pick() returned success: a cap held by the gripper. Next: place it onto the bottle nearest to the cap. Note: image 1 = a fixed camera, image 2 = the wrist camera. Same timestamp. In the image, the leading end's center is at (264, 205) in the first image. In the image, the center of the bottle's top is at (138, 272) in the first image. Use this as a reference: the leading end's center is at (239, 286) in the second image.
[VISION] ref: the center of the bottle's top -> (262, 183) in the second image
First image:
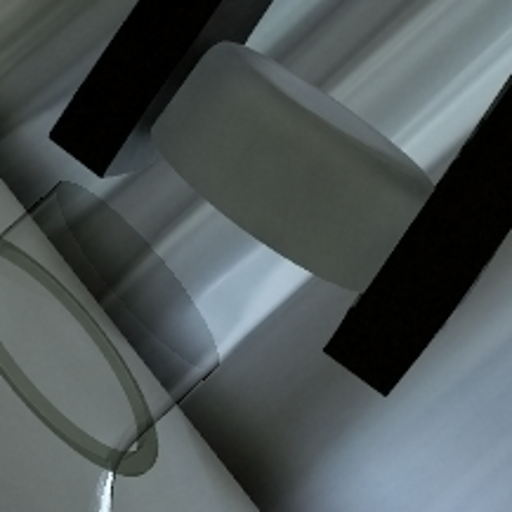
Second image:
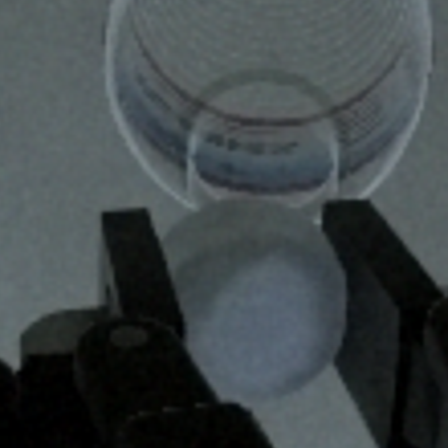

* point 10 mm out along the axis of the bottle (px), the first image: (218, 200)
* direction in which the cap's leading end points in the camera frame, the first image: [-0.56, 0.82, 0.08]
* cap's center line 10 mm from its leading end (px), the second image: (253, 318)
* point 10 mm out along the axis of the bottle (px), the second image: (260, 216)
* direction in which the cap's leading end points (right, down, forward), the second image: [-0.03, -0.35, 0.94]
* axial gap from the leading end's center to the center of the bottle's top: 11.7 mm
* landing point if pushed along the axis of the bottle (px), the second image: (242, 245)
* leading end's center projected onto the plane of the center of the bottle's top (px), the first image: (178, 281)
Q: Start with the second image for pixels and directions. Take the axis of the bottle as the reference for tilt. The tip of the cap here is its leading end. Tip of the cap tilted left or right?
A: Left
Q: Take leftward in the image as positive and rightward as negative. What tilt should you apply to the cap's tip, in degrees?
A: -13°
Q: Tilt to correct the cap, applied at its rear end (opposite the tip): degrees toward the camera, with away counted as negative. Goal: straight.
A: -6°
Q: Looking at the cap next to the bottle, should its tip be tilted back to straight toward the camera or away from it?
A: Its tip should be tilted back toward the camera.
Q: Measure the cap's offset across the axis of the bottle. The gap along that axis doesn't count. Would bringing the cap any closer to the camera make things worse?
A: No
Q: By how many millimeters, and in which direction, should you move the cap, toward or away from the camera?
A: 10.8 mm toward the camera
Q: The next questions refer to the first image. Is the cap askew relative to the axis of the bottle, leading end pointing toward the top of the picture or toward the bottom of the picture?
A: down
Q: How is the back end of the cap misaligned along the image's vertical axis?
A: Tilted up
